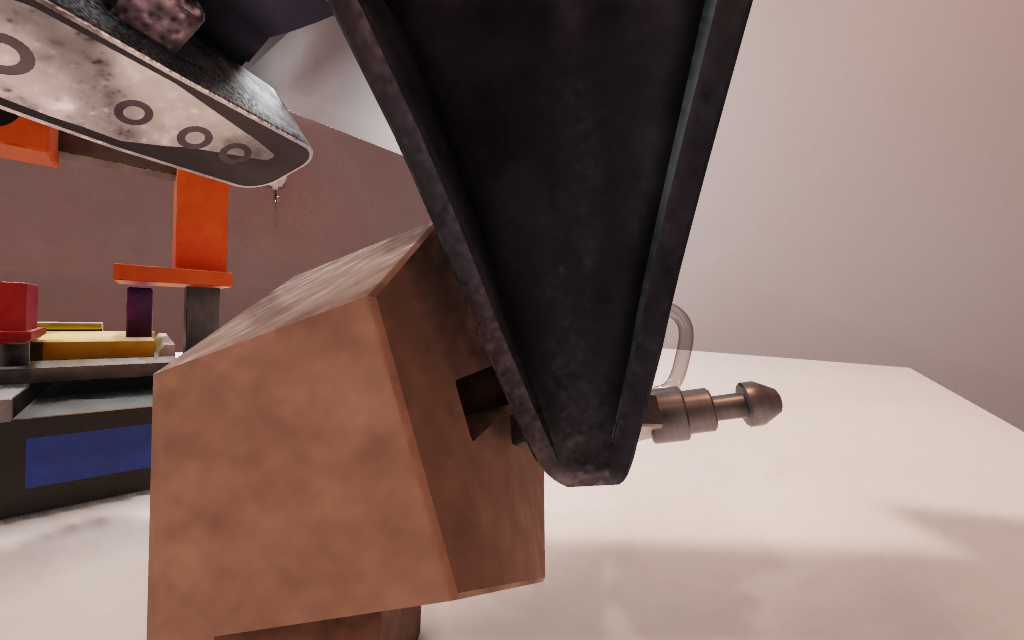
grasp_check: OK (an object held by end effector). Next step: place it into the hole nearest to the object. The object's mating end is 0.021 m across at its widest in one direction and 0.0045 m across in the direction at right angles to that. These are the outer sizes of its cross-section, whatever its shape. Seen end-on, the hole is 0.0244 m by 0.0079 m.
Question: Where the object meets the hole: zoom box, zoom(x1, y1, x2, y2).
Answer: zoom(320, 130, 830, 640)
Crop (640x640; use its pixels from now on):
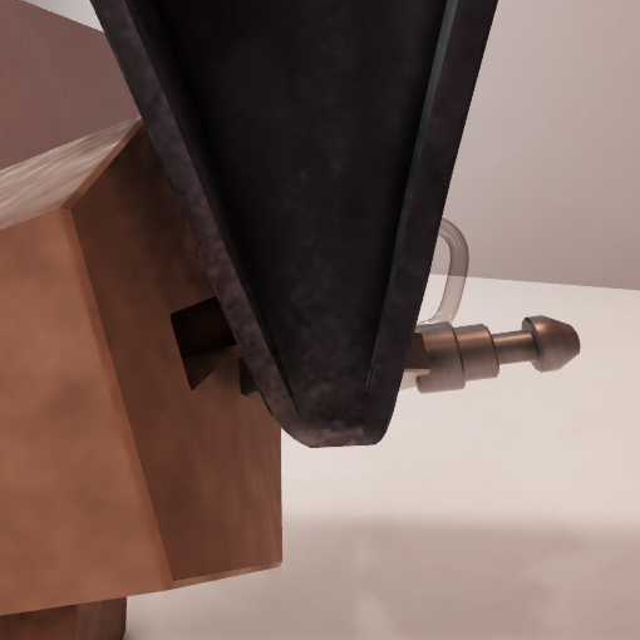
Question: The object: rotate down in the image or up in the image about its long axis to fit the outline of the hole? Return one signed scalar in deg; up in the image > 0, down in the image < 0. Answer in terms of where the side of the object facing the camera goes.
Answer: -24
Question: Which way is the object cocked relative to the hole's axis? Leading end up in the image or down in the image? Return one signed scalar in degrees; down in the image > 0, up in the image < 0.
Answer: -6
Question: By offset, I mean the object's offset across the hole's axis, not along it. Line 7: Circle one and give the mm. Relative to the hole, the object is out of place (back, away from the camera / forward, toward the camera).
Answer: Back, away from the camera, 2.4 mm
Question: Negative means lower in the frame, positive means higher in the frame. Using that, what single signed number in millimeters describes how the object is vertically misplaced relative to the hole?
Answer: -7.0 mm
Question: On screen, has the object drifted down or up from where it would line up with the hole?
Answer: Down
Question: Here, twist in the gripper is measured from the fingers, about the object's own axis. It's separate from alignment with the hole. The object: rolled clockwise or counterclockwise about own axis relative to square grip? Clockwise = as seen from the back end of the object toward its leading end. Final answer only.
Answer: clockwise
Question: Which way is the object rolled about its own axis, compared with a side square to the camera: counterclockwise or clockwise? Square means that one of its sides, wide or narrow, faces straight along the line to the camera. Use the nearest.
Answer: clockwise
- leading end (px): (249, 381)
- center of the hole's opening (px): (215, 330)
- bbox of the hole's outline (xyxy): [168, 289, 246, 391]
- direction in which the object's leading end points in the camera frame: [-0.95, 0.19, 0.24]
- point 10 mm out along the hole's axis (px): (291, 309)
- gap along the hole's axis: 2.1 mm
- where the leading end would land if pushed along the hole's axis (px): (234, 385)
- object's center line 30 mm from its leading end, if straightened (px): (501, 319)
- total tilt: 6 degrees
